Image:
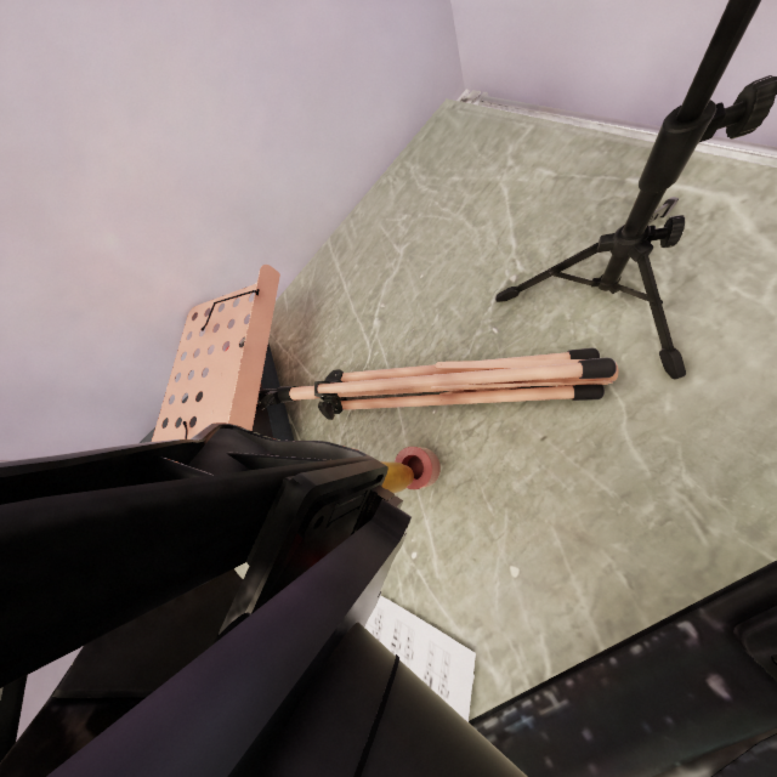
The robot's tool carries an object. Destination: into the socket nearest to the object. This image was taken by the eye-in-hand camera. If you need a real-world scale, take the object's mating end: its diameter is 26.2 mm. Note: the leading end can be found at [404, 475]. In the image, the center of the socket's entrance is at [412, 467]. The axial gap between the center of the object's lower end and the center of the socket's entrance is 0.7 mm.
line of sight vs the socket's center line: 22.4 degrees

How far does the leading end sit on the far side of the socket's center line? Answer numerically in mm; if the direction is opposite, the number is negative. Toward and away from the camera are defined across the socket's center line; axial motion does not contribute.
+10
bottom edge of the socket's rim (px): [413, 480]
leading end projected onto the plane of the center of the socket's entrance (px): [404, 475]

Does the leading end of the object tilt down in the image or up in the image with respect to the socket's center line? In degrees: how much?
up, 0.1 degrees
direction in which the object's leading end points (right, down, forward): [0.47, 0.25, 0.85]
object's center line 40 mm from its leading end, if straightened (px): [388, 477]
